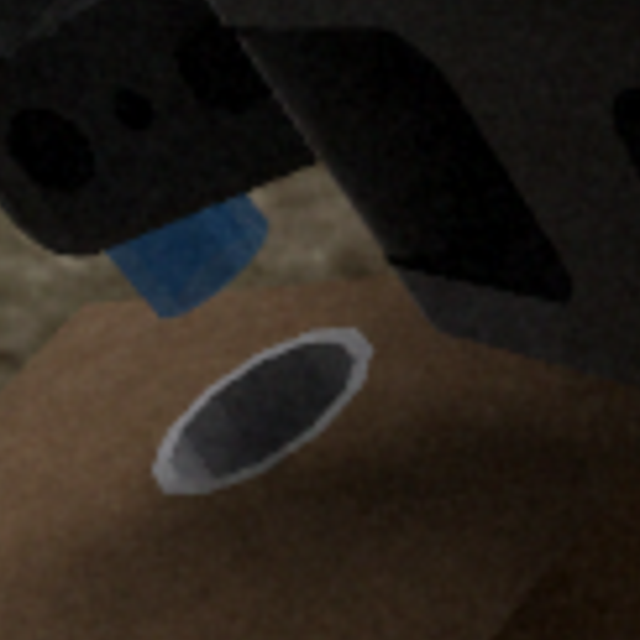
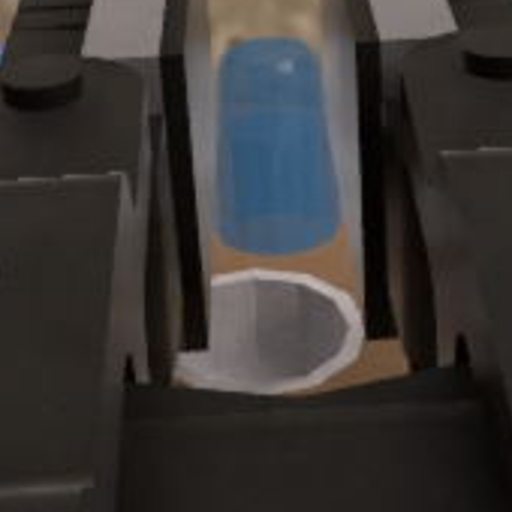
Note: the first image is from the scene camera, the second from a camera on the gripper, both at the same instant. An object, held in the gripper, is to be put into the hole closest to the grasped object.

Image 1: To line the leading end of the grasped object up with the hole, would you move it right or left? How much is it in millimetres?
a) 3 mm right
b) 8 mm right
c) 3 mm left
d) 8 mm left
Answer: c

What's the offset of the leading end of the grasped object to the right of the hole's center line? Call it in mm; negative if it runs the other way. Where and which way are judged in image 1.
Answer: +3

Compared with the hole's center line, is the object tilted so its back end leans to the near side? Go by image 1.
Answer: no

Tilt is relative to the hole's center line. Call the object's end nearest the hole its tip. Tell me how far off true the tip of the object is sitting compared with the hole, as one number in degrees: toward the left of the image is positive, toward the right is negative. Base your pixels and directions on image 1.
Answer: -6°

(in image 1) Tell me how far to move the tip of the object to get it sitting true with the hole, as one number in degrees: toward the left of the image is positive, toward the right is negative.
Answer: 6°
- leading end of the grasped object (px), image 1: [214, 271]
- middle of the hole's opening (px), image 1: [259, 410]
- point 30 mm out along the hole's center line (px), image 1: [58, 106]
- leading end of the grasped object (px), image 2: [277, 230]
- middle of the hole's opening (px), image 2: [256, 329]
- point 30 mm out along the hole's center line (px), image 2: [241, 40]
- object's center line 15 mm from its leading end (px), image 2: [268, 72]
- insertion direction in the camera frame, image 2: [0.05, 0.87, 0.49]
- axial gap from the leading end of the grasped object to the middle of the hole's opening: 12 mm
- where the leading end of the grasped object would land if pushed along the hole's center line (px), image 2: [282, 340]
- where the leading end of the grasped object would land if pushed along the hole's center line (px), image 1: [290, 387]
